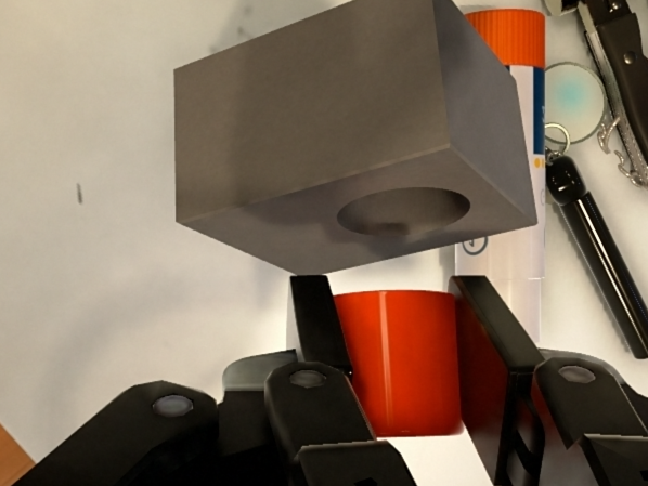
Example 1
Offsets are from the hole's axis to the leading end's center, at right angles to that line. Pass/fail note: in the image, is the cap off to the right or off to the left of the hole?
Off to the left
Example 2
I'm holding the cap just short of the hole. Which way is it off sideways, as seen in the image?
Left.
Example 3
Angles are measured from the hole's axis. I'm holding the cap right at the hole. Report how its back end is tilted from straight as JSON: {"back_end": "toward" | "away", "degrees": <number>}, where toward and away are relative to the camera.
{"back_end": "away", "degrees": 7}
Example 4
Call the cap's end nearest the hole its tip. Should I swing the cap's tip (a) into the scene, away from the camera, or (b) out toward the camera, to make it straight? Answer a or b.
a
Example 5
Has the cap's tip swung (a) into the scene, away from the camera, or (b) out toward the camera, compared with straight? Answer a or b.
b
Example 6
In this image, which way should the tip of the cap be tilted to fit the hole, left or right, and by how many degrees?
Left, 3 degrees
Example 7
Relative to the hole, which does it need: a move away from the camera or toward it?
away
